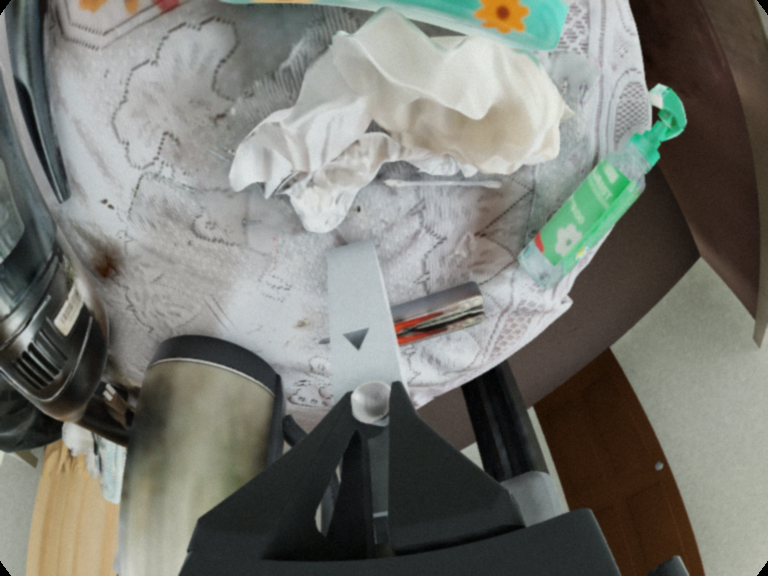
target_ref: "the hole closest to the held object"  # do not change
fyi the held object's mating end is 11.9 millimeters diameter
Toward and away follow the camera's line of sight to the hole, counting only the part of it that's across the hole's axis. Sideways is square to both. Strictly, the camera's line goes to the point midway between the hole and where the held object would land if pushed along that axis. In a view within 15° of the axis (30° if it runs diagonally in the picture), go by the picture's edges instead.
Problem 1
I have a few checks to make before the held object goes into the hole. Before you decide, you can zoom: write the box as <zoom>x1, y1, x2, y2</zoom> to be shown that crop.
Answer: <zoom>310, 340, 450, 480</zoom>
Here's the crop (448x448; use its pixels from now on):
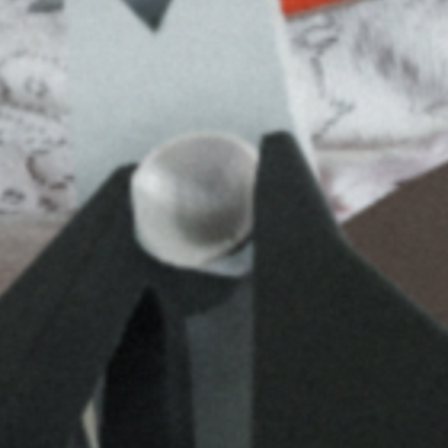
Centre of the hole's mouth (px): (183, 256)
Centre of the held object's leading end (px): (237, 254)
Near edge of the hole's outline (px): (215, 307)
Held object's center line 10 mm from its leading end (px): (218, 225)
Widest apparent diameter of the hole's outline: 131 px
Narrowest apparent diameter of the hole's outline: 115 px
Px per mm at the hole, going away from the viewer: 7.2
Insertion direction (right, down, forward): [0.21, 0.70, 0.68]
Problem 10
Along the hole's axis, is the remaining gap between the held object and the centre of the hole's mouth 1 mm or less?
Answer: Yes
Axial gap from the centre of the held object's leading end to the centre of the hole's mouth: 0.06 cm
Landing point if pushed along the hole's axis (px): (238, 256)
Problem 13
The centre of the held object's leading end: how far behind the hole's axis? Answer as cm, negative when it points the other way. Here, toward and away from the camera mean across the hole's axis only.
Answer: -0.37
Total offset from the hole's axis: 0.68 cm
